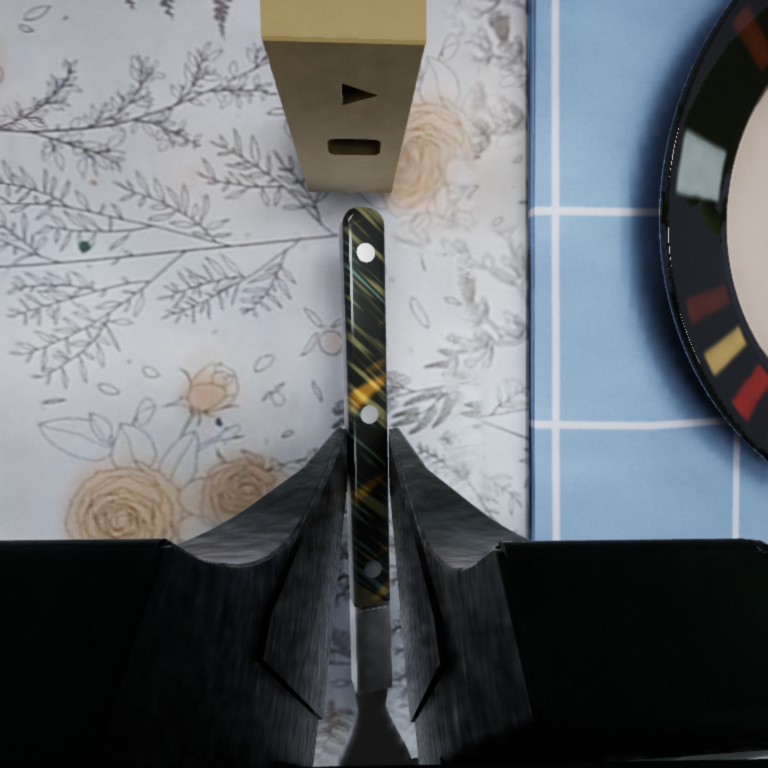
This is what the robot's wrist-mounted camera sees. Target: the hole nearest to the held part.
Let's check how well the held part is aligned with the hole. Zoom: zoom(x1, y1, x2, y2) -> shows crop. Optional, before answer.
zoom(270, 120, 550, 400)
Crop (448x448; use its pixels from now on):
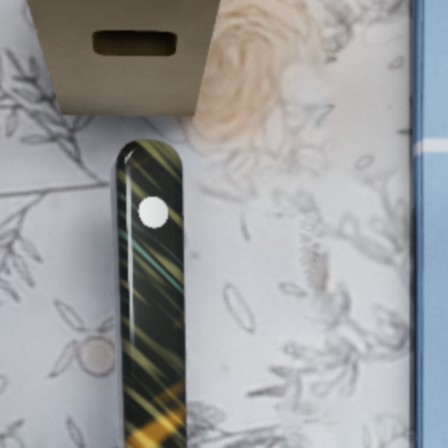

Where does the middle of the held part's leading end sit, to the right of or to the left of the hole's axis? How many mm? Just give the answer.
Right, 1.7 mm

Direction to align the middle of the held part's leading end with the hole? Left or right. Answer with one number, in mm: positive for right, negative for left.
-1.7

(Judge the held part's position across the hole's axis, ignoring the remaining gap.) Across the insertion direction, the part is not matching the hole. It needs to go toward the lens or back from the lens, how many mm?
Toward the lens, 1.6 mm.

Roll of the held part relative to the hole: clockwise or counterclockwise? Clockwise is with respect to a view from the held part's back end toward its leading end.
Clockwise

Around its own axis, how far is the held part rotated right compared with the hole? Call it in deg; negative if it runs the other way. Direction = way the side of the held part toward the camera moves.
14

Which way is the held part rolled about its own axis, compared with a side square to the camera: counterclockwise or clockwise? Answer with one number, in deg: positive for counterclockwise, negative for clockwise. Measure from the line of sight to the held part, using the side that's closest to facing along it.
-15

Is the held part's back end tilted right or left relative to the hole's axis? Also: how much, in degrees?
Right, 1°

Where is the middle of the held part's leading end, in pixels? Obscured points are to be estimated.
(145, 143)

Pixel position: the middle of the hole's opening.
(134, 43)

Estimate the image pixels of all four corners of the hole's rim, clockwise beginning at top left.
(90, 29), (178, 31), (175, 56), (94, 55)

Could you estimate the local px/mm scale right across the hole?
5.7

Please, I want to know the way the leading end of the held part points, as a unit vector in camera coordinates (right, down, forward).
[-0.02, -1.00, -0.07]

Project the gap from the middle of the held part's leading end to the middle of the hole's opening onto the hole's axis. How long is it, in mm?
16.8 mm

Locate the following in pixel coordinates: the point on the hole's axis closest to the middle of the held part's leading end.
(135, 140)

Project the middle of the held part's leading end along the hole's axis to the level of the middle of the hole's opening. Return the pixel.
(144, 47)
